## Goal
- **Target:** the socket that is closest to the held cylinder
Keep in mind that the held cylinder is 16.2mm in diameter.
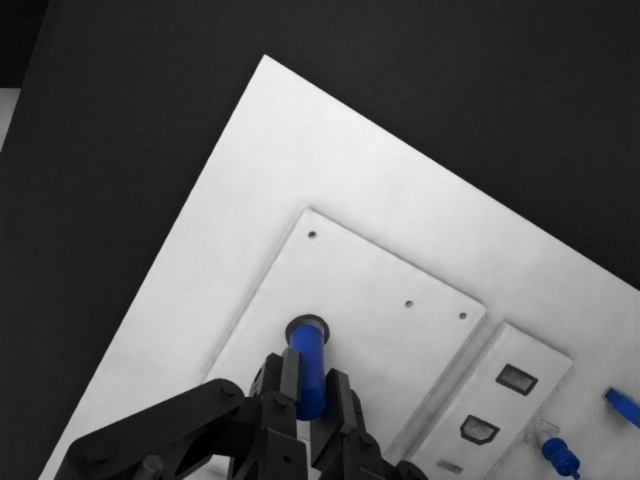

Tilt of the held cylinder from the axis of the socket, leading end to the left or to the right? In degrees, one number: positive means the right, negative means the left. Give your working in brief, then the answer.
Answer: Leading end at [307, 339]
30 mm back along its center line: [306, 375]
If it were straight, that would be at [314, 373]
The difference has a component of 8.5 px to the left
At about 2.34 px/mm, that's 8.5 / 2.34 = 3.6 mm
Its back end leans asin(3.6 / 30) = 7° that way, so its leading end points to the right
So: 7
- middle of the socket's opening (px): [307, 334]
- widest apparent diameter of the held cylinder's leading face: 33 px
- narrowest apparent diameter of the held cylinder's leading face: 29 px
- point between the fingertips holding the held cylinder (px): [306, 387]
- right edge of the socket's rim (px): [324, 330]
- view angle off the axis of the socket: 29 degrees
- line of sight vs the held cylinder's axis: 31 degrees
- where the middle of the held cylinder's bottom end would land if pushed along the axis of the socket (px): [306, 335]
